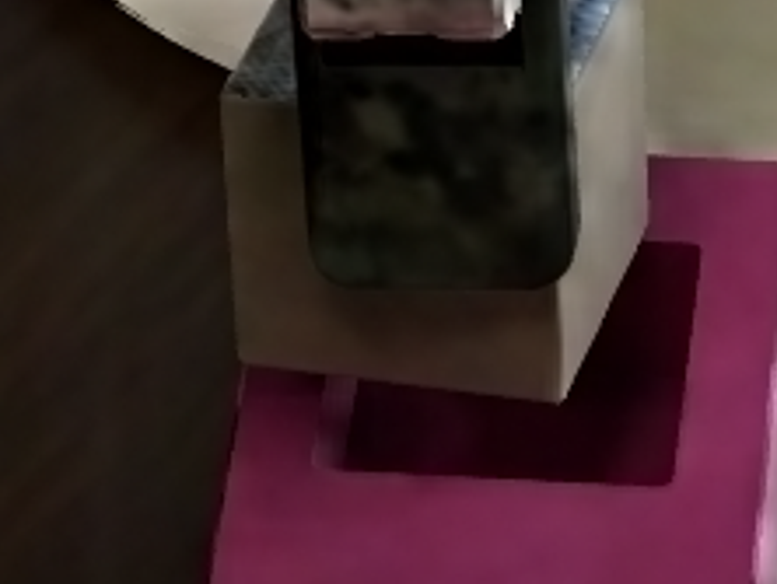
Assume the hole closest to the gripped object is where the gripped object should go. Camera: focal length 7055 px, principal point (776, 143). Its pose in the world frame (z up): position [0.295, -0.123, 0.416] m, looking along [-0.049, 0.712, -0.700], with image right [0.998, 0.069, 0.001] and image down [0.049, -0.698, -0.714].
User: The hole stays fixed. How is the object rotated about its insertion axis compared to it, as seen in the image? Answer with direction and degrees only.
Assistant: clockwise 10 degrees
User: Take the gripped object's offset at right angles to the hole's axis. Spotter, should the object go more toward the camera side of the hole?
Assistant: Yes
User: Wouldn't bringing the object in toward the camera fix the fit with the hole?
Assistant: Yes
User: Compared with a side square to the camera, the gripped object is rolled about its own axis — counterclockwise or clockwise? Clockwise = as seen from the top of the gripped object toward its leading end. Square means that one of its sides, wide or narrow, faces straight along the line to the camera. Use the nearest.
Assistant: clockwise
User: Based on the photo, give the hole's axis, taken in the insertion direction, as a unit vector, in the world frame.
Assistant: [0.00, 0.00, -1.00]
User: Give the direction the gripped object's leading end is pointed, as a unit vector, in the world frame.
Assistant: [0.05, -0.17, -0.98]
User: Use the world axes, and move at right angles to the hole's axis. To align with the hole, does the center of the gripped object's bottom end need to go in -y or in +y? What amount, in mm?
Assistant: -y, 3.5 mm
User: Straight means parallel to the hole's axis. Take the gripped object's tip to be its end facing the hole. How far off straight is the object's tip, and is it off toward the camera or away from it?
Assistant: 10°, toward the camera
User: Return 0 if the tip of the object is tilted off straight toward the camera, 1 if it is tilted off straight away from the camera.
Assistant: 0
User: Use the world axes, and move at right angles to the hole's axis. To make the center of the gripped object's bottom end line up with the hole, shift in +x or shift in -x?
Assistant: +x
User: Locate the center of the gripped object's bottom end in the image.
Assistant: (446, 295)
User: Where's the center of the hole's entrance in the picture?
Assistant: (509, 354)
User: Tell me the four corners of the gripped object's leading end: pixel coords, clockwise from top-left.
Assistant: (331, 186), (651, 224), (566, 409), (236, 368)
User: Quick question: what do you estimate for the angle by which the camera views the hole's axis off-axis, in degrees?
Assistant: 44 degrees
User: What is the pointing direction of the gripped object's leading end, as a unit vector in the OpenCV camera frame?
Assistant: [0.03, 0.82, 0.57]
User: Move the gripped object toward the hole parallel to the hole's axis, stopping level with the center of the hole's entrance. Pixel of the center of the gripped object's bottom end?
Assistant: (447, 321)
